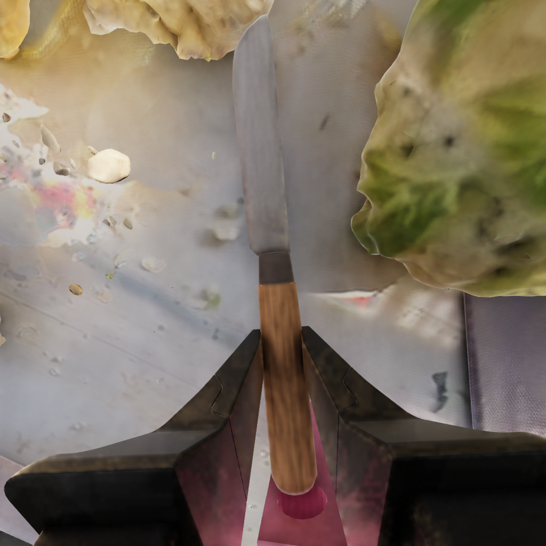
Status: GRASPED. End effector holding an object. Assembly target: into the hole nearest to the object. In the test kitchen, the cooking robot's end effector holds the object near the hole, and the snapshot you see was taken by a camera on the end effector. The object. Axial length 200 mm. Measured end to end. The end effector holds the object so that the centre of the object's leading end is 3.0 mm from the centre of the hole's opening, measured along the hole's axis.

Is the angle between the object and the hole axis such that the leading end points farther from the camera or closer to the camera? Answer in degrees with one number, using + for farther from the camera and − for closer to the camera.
1
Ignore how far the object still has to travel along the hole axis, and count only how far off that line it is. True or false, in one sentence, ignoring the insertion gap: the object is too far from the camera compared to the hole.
True, it is too far from the camera.
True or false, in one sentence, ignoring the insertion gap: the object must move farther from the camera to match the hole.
False, it must not move farther from the camera.
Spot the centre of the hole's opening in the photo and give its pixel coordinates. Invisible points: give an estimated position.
[301, 498]
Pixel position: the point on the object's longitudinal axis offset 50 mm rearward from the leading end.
[285, 382]
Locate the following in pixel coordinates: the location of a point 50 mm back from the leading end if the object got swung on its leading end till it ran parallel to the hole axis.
[286, 381]
